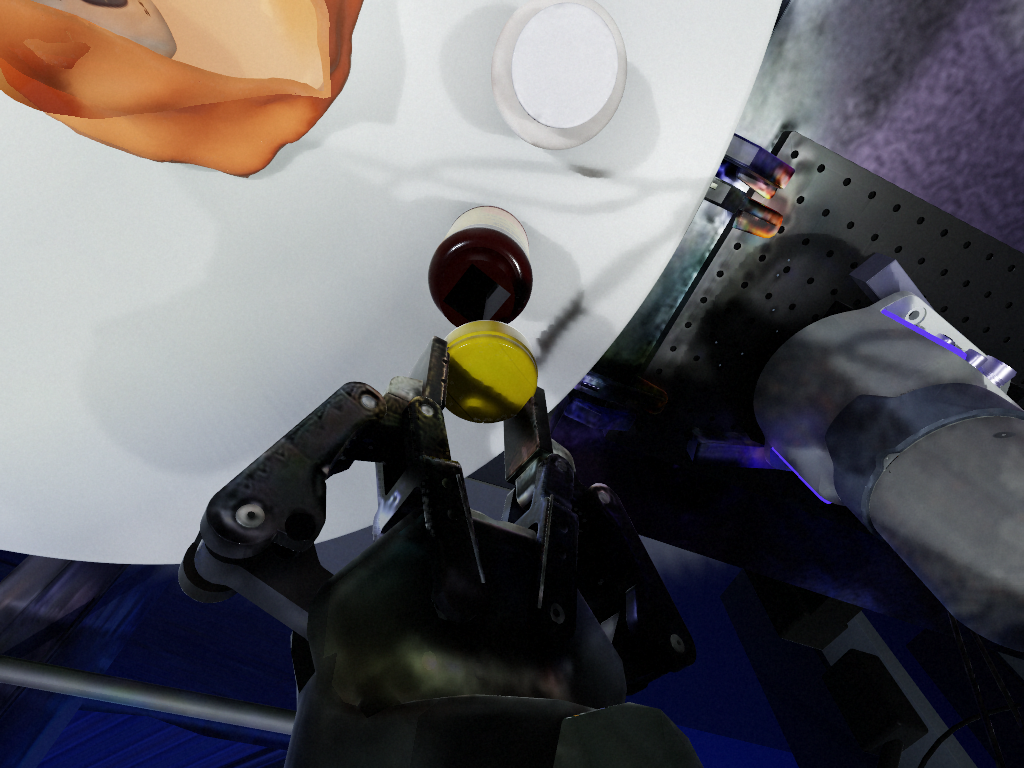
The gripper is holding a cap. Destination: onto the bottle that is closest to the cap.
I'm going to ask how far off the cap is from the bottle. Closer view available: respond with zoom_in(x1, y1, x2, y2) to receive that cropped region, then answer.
zoom_in(340, 240, 570, 470)
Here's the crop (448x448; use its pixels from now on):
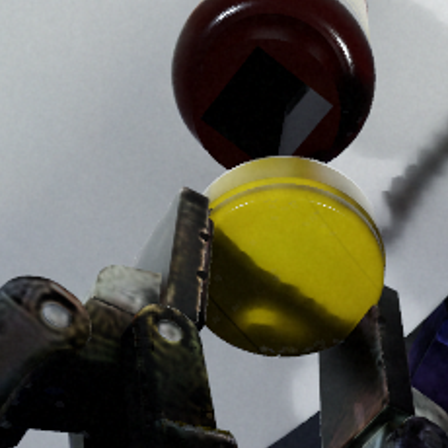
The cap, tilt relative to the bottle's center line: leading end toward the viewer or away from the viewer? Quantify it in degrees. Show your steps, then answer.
If it were straight, the cap would be seen about 25° from end-on
It's seen about 32° from end-on
Its rear end leans 32 - 25 = 7° away from the viewer, so its leading end points toward the viewer
Final answer: toward, 7 deg
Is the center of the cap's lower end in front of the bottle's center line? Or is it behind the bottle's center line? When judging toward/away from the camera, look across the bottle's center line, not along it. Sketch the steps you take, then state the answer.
Leading end at [283, 241], bottle at [266, 112]
Gap along the axis ≈ 23.0 mm
Pushed straight on, it lands at [288, 199]
Its miss has a component of 82.1 px away from the viewer
Scale that way ≈ 4.19 px/mm
Offset = 82.1 / 4.19 = 19.6 mm
Final answer: behind
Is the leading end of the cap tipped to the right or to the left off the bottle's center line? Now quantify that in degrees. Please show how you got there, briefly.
Leading end at [283, 241]
10 mm back along its center line: [284, 267]
If it were straight, that would be at [281, 262]
The difference has a component of 4.2 px to the right
At about 4.99 px/mm, that's 4.2 / 4.99 = 0.8 mm
Its rear end leans asin(0.8 / 10) = 5° that way, so its leading end points to the left
Final answer: left, 5 deg
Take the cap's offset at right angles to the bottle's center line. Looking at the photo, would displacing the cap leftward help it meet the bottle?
Yes
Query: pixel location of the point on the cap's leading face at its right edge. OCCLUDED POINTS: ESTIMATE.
[376, 252]
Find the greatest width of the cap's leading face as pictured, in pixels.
191 px
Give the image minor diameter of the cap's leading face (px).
162 px
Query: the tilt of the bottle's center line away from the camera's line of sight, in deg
18 deg
